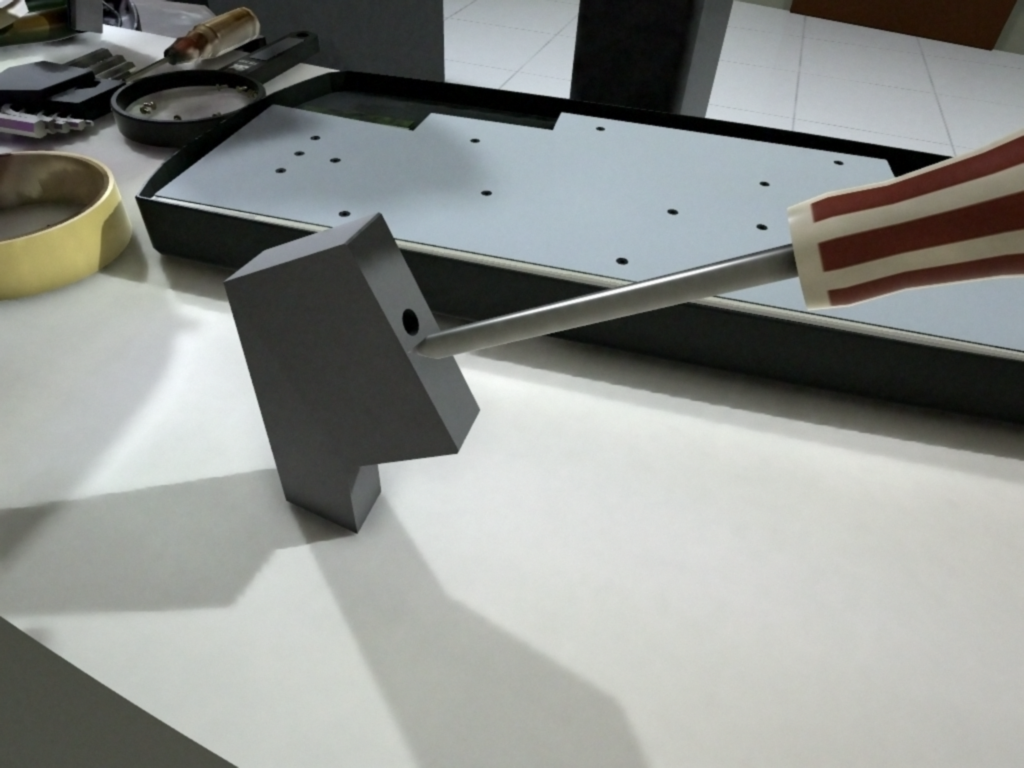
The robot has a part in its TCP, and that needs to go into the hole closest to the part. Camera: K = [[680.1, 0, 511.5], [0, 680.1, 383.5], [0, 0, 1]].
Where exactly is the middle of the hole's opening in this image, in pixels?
(410, 322)
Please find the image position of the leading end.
(407, 352)
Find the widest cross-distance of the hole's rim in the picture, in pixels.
28
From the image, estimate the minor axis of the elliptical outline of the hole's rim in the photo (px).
15
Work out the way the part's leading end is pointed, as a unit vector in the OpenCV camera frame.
[-0.87, 0.17, 0.46]
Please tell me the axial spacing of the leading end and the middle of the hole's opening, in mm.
2.0
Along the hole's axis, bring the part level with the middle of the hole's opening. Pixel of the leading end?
(400, 354)
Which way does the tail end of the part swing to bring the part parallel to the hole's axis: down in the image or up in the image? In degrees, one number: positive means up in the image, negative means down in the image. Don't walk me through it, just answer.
-1.0
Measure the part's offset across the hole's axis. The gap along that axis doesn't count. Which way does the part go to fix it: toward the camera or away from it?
Away from the camera, 6.9 mm.
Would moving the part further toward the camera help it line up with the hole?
No
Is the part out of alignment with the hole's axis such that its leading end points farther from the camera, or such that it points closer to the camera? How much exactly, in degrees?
1.0 deg farther
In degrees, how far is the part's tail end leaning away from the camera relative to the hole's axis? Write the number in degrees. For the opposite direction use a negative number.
-1.0
